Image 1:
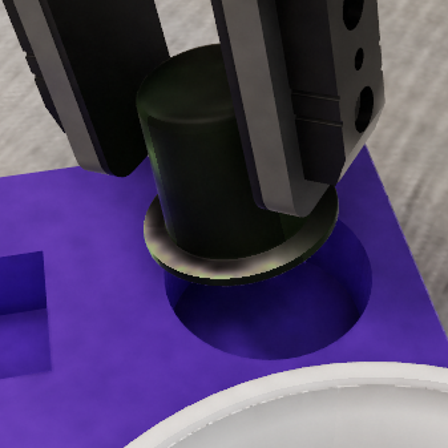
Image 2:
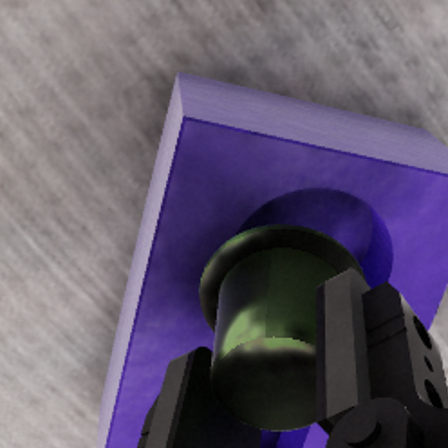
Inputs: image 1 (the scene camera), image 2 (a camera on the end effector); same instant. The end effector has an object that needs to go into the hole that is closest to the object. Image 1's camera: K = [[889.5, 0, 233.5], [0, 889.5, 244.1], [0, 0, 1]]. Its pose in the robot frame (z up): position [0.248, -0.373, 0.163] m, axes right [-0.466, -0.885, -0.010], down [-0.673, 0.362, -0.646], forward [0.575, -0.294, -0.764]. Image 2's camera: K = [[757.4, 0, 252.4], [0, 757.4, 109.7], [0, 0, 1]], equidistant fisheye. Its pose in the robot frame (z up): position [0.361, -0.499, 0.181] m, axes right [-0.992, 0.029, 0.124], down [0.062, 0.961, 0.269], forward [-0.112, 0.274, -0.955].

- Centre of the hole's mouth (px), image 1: x=267, y=272
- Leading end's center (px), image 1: x=241, y=217
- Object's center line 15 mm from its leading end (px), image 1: x=224, y=148
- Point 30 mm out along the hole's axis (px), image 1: x=271, y=149
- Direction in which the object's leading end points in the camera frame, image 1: [0.18, 0.73, 0.66]
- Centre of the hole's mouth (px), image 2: x=310, y=267
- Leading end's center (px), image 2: x=283, y=295
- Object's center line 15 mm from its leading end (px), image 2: x=280, y=340
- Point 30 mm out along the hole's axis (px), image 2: x=342, y=343
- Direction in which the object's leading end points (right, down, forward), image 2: [0.07, -0.36, 0.93]
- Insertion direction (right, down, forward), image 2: [-0.12, -0.27, 0.96]
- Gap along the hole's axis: 8 mm
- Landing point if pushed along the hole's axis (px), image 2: x=277, y=276
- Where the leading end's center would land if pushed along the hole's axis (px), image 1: x=241, y=247
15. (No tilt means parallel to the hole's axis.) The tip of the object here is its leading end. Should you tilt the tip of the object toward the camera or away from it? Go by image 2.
away
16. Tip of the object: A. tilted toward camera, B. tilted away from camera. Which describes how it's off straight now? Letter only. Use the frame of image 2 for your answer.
A
